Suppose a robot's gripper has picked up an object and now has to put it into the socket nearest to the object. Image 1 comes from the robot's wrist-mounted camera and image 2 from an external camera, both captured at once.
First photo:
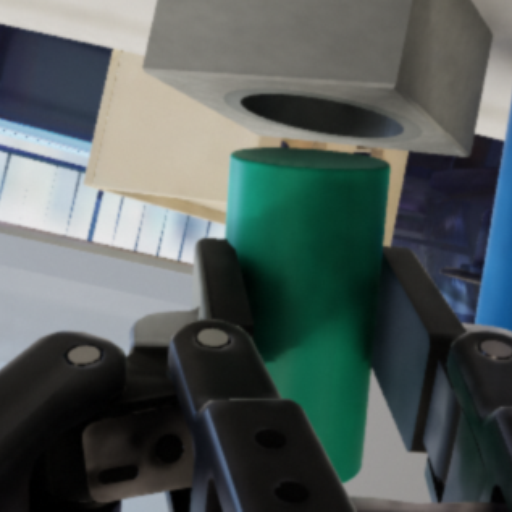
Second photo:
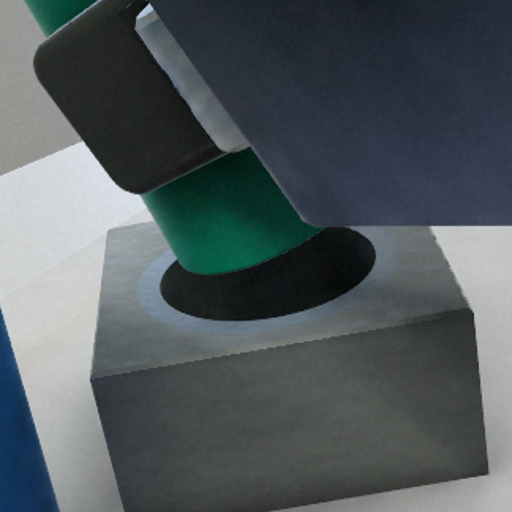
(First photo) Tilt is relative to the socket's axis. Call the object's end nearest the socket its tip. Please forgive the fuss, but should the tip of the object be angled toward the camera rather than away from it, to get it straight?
No
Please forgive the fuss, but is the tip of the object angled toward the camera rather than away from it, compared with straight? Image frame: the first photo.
Yes
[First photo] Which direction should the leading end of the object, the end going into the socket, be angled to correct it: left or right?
right
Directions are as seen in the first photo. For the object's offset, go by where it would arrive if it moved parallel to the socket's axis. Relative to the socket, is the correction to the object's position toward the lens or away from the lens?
Away from the lens
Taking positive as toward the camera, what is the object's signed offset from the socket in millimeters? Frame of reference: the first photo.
+2.2 mm
